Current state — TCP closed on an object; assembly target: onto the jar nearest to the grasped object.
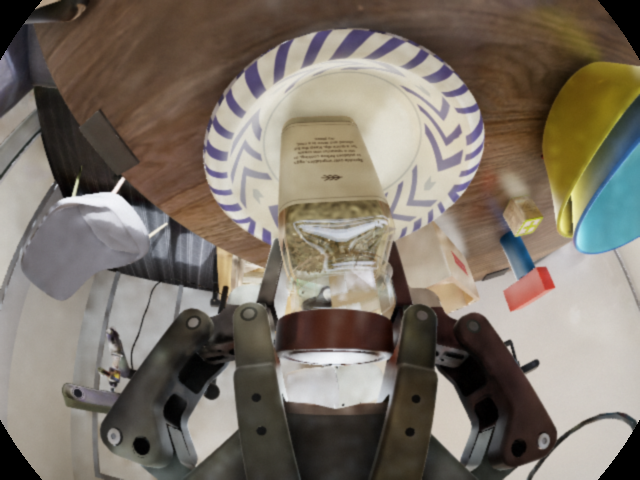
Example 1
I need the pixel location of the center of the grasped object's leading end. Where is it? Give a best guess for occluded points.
(334, 326)
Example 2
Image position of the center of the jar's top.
(343, 311)
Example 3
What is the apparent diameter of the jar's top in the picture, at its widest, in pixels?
104 px
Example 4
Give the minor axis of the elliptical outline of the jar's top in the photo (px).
33 px
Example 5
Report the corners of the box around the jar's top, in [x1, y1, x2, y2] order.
[291, 290, 394, 326]
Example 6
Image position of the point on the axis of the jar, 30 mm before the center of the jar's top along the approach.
(354, 395)
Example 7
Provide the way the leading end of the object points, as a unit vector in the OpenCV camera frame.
[0.04, -0.82, 0.57]
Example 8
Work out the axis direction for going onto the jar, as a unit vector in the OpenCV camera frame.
[-0.09, -0.82, 0.57]
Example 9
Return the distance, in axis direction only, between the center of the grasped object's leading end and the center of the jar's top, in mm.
3.7 mm
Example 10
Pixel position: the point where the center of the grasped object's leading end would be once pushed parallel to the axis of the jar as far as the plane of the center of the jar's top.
(333, 317)
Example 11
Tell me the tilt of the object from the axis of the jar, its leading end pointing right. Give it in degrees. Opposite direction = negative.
7.1
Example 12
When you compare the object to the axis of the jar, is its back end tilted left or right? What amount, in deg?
left, 7.1°
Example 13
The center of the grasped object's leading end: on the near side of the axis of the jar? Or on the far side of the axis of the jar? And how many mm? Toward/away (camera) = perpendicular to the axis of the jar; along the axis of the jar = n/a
far side, 5.8 mm
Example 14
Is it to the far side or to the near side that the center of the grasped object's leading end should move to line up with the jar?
near side
